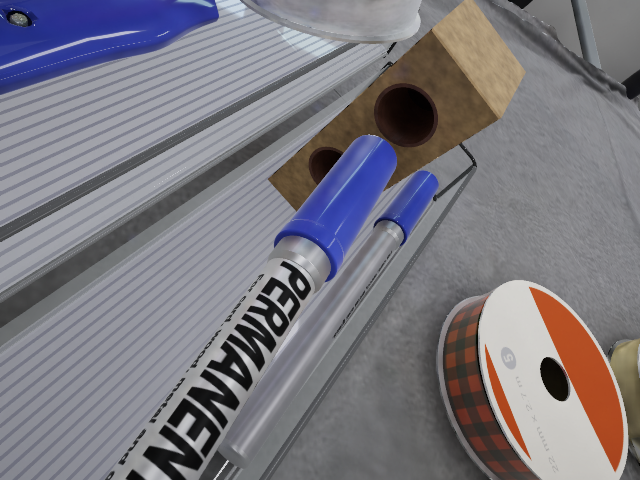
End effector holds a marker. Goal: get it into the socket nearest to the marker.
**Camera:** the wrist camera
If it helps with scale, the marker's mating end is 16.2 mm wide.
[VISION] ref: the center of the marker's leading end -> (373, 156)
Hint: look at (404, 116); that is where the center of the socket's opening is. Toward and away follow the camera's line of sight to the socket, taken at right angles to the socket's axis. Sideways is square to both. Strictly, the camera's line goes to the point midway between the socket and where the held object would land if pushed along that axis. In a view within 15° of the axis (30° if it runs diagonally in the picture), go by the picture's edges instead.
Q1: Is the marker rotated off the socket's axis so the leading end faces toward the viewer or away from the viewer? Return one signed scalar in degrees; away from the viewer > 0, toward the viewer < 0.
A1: 0
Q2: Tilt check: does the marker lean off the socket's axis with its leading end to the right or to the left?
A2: left
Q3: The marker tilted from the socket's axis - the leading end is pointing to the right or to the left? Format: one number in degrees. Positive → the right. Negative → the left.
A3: -4
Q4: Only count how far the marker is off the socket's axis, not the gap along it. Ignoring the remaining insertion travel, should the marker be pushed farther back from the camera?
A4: No.
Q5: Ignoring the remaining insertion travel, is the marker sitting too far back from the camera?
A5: Yes.
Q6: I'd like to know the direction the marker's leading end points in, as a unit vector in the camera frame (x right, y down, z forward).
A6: [0.43, -0.64, 0.64]
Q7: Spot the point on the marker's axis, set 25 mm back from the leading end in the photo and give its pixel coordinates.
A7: (340, 204)
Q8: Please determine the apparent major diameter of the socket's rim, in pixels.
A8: 59 px
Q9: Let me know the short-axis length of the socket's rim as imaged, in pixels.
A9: 53 px
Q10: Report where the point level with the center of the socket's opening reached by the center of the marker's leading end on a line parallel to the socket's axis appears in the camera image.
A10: (395, 131)
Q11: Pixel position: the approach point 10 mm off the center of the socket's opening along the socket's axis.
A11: (393, 129)
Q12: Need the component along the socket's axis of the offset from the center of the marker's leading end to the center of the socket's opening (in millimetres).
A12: 17.9 mm
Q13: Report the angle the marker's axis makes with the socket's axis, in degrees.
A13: 4°
